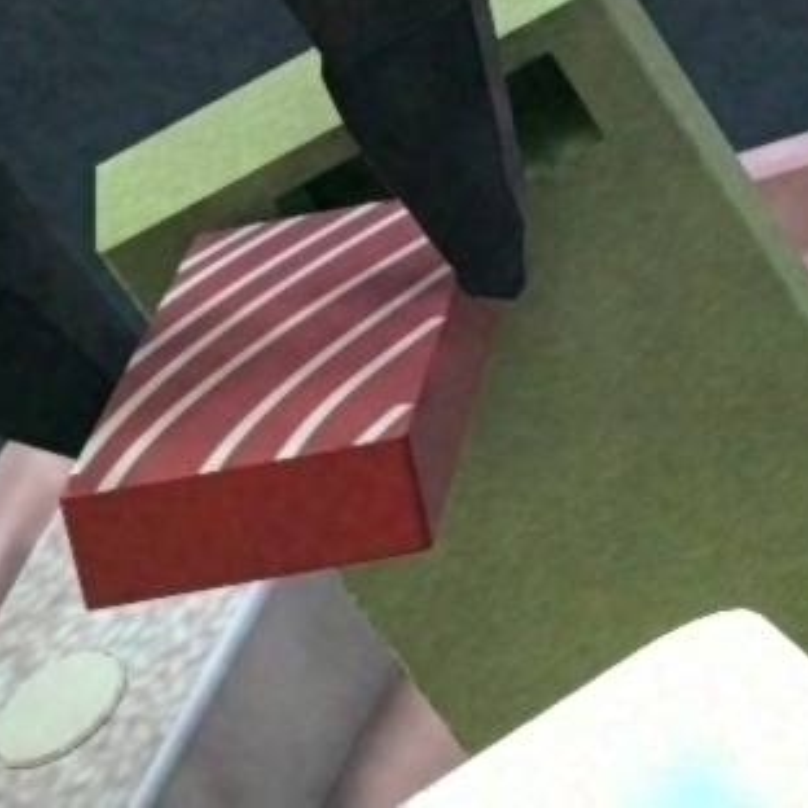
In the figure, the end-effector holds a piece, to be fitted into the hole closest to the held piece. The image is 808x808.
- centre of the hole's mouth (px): (439, 169)
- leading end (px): (354, 255)
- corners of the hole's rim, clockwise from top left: (272, 199), (549, 50), (607, 138), (332, 284)
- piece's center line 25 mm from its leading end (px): (320, 337)
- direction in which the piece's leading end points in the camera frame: [0.10, -0.26, 0.96]
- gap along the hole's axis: 3.3 mm
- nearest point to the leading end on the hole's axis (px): (441, 187)
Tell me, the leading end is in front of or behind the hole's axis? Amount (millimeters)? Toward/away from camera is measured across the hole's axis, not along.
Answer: 6.0 mm behind
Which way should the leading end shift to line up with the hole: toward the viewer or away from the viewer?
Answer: toward
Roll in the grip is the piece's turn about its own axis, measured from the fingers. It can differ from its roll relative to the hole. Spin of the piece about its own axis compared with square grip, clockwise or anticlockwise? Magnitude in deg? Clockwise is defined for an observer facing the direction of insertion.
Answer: 18 degrees clockwise
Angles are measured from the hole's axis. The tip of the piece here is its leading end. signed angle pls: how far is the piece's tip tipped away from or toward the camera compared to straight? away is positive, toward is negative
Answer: +16°
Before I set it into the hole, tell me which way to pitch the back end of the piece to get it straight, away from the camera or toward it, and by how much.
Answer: Away from the camera by 16°
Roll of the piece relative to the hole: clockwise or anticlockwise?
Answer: clockwise
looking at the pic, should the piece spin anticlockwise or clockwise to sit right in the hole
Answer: anticlockwise
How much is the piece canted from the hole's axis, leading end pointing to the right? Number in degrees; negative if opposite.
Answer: 8
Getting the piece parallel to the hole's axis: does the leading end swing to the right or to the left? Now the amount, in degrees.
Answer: 8 degrees left
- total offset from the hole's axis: 10.4 mm
